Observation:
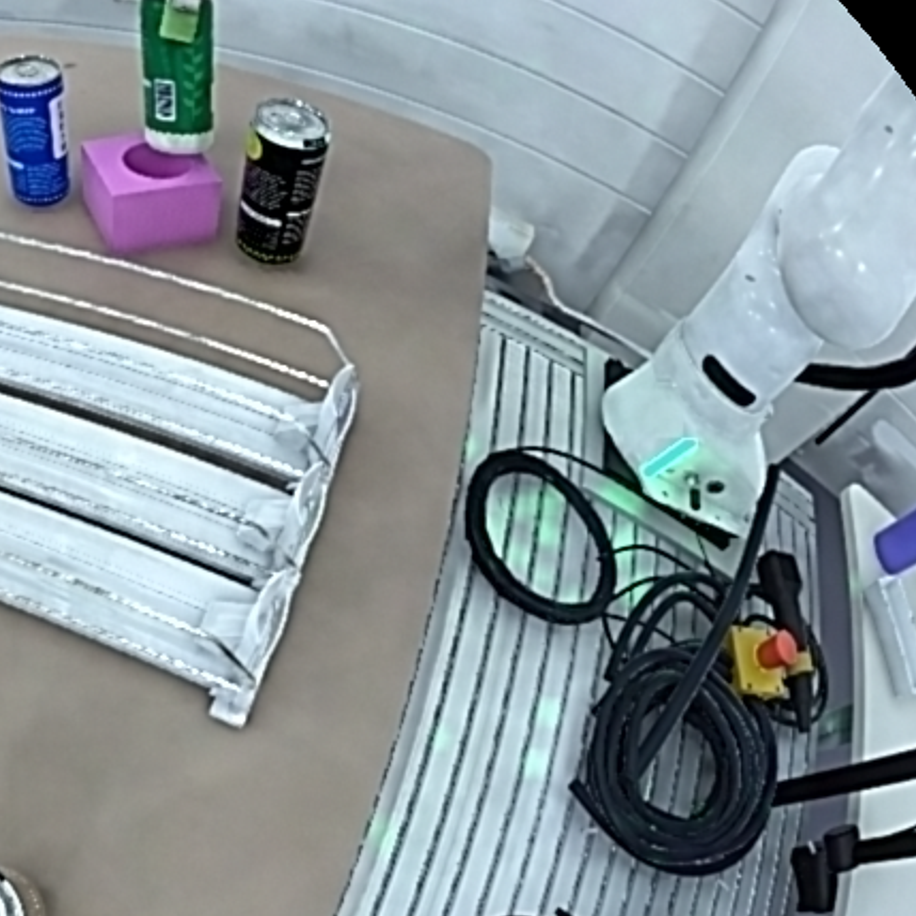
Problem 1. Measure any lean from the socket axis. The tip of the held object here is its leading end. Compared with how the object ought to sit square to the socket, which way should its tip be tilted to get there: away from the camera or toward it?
Away from the camera

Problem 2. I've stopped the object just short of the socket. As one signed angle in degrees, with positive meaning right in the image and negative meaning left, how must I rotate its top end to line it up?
3°

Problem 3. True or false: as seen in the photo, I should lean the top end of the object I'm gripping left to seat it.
False

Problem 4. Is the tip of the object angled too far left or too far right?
Too far right

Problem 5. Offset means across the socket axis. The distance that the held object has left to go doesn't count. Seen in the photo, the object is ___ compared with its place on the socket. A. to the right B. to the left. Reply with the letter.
A

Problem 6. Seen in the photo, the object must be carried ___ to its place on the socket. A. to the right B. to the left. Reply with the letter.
B
